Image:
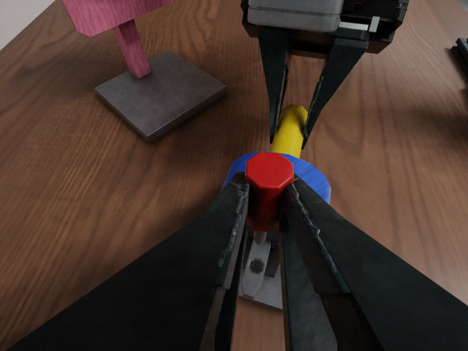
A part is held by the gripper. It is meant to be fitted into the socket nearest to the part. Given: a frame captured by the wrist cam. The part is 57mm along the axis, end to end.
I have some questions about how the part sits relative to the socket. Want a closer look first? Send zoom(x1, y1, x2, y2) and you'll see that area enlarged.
zoom(210, 190, 310, 290)
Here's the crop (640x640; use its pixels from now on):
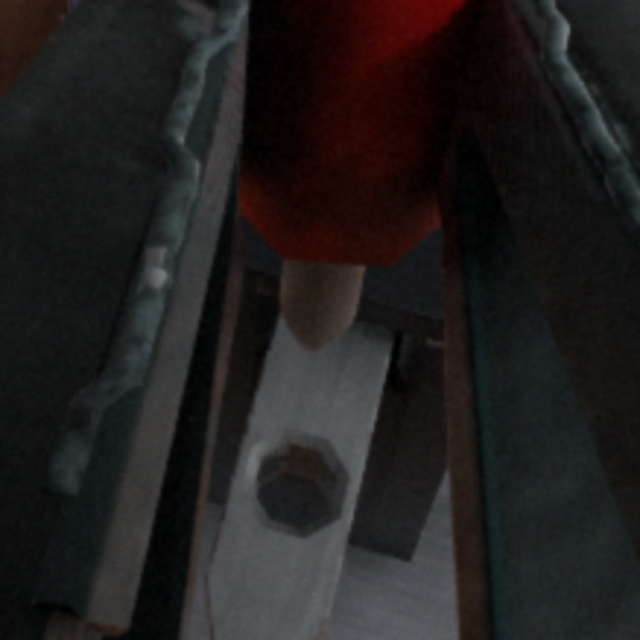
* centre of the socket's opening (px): [295, 481]
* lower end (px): [313, 337]
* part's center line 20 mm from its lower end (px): [331, 213]
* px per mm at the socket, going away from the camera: 11.5
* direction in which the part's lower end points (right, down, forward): [0.01, 0.61, 0.79]
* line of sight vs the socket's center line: 15.9°
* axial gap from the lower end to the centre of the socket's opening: 2.8 cm
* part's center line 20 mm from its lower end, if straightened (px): [328, 229]
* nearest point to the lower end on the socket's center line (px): [311, 373]
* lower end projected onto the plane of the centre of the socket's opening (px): [297, 450]
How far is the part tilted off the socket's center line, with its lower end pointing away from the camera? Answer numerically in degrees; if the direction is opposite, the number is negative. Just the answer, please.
-3.4
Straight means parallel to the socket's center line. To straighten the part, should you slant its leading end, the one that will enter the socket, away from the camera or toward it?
away
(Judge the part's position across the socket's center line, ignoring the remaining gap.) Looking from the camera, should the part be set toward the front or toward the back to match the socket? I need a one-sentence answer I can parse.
It should be set toward the front.
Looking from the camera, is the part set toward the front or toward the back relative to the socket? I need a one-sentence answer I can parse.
It is set toward the back.
